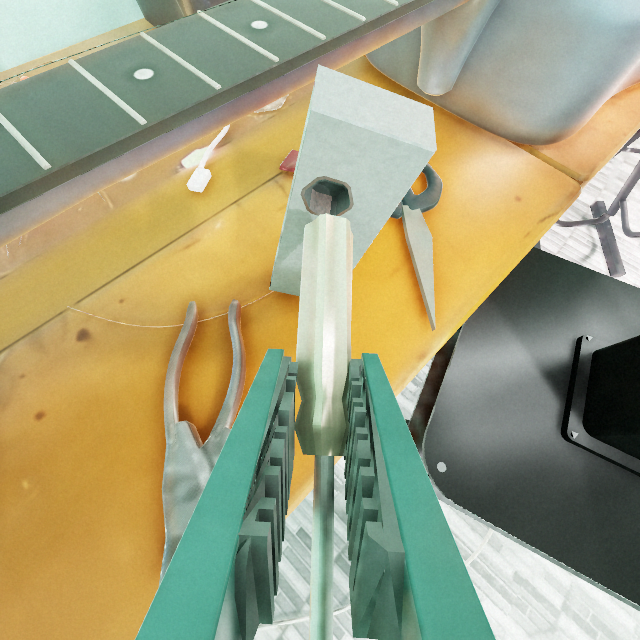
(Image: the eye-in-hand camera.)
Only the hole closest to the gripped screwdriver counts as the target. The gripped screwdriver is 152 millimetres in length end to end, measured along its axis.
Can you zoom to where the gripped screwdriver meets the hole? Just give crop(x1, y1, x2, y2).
crop(220, 120, 550, 450)
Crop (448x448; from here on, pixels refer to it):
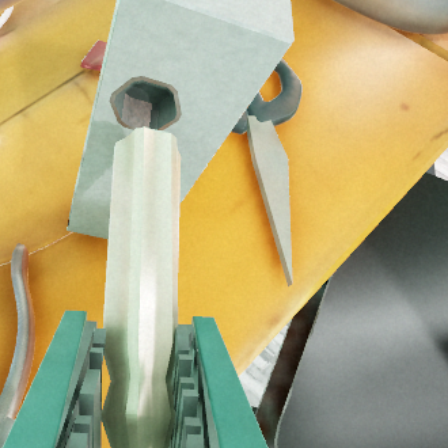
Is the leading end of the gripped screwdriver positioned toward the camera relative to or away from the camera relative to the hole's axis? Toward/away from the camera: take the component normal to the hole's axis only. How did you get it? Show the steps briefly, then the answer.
Leading end at (148, 142), hole at (146, 107)
Gap along the axis ≈ 19.1 mm
Pushed straight in, it lands at (154, 84)
Its miss has a component of 24.0 px toward the camera
Scale that way ≈ 3.0 px/mm
Offset = 24.0 / 3.0 = 8.0 mm
So: Toward
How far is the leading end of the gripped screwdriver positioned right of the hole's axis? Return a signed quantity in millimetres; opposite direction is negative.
1.5
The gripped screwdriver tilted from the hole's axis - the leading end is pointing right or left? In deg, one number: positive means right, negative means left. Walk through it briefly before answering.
Leading end at (148, 142)
50 mm back along its center line: (143, 349)
If it were straight, that would be at (126, 349)
The difference has a component of 16.2 px right
At about 5.3 px/mm, that's 16.2 / 5.3 = 3.1 mm
Its tail end leans asin(3.1 / 50) = 4° that way, so its leading end points left
So: -4
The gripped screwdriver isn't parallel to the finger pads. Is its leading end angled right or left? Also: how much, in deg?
Left, 1°
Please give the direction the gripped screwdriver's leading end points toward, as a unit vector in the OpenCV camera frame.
[0.03, -0.91, 0.41]
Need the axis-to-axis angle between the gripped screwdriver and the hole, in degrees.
4°
